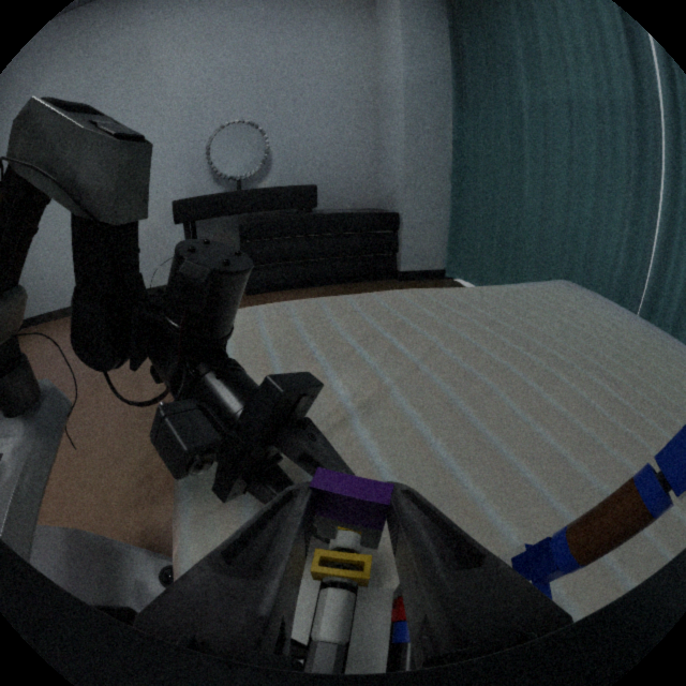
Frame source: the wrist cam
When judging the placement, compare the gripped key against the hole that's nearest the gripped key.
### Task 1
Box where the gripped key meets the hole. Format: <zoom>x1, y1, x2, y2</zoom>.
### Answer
<zoom>260, 460, 420, 620</zoom>
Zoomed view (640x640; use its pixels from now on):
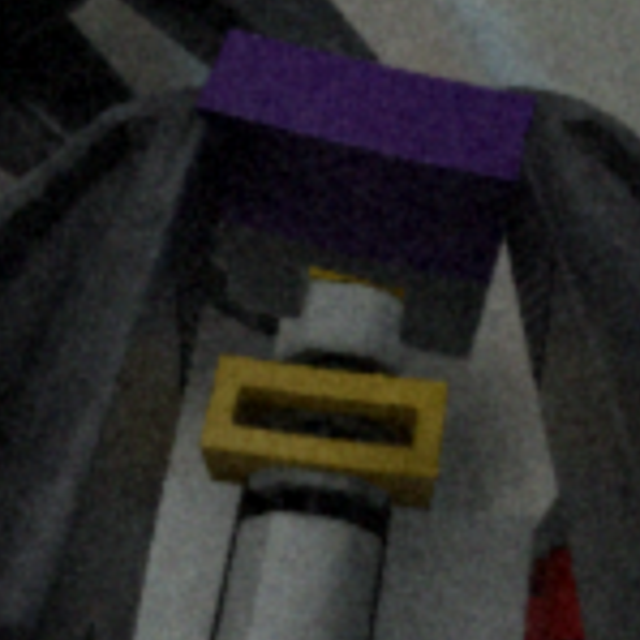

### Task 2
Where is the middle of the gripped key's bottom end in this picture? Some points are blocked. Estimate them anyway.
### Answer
(352, 327)

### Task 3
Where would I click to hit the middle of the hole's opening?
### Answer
(325, 417)

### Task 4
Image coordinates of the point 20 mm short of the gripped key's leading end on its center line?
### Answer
(358, 241)

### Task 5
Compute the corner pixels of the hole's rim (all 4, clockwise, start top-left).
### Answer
(239, 385), (419, 407), (414, 448), (231, 424)

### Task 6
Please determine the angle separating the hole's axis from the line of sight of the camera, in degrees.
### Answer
19.0°

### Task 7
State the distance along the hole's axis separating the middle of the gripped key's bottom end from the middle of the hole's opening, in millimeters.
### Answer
50.5 mm

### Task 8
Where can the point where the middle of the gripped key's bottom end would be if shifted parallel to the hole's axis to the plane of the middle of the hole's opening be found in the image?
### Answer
(346, 464)

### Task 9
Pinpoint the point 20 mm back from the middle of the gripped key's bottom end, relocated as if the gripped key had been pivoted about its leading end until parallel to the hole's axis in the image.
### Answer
(355, 241)

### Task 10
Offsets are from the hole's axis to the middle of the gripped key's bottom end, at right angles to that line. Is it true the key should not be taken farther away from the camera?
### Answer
No

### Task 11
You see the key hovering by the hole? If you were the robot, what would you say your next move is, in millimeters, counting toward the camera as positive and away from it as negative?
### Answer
-7.2 mm

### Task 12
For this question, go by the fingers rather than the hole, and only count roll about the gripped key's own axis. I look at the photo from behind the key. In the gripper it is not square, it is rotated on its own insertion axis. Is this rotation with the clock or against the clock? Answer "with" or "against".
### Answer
with

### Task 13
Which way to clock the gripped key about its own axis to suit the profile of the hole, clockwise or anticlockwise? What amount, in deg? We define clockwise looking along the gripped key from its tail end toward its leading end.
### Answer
anticlockwise, 8.1°

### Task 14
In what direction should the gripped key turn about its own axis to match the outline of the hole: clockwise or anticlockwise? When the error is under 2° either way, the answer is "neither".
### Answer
anticlockwise

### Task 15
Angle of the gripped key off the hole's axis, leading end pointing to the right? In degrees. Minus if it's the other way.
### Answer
-0.7
